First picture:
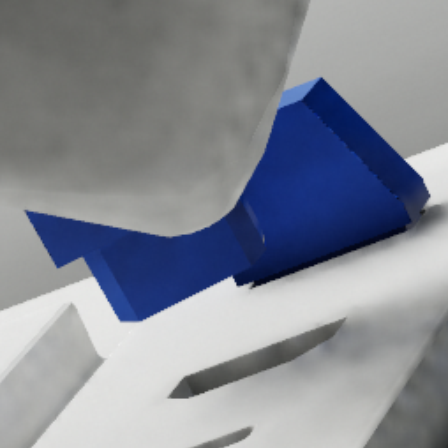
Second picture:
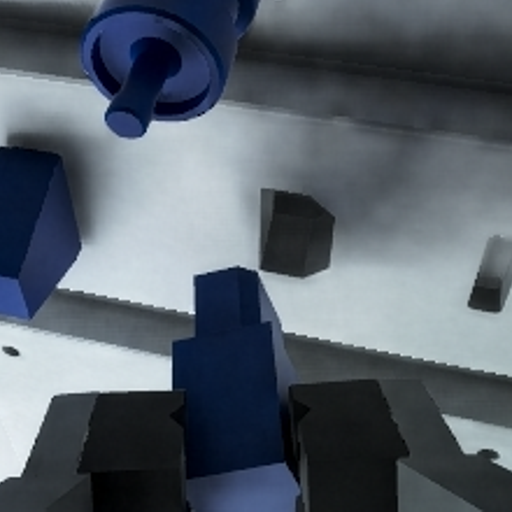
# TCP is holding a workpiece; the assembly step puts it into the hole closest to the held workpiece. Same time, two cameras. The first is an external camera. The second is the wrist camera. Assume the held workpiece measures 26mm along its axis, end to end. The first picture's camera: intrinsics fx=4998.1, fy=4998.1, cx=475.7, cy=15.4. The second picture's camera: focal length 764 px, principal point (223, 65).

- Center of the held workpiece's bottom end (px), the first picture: (191, 277)
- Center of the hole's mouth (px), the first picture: (255, 360)
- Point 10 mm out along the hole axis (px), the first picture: (214, 270)
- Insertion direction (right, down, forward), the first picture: [0.40, 0.90, 0.16]
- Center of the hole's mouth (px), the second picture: (292, 236)
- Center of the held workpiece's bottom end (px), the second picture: (241, 304)
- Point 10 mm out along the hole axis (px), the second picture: (280, 298)
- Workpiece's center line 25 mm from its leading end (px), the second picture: (254, 500)
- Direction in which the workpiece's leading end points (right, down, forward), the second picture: [-0.04, -0.63, 0.78]
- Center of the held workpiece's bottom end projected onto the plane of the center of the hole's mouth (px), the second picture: (254, 250)
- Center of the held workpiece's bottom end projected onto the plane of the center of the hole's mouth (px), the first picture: (228, 357)
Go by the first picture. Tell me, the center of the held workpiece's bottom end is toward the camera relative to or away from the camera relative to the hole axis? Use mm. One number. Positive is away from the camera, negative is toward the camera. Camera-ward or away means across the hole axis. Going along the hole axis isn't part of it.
6.8
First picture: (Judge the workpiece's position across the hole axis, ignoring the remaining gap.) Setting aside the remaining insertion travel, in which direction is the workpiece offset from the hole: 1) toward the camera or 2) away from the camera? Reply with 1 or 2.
2
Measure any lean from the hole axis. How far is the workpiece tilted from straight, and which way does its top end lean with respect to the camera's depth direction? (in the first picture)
14.8 degrees, top end toward the camera
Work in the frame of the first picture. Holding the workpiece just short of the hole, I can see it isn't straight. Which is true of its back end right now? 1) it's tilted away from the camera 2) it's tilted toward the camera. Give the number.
2
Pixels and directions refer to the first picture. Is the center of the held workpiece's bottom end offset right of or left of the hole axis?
Left
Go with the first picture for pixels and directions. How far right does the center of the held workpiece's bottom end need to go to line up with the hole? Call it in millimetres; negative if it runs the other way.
2.4
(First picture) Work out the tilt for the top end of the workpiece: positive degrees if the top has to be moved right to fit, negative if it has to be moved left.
+4.2°
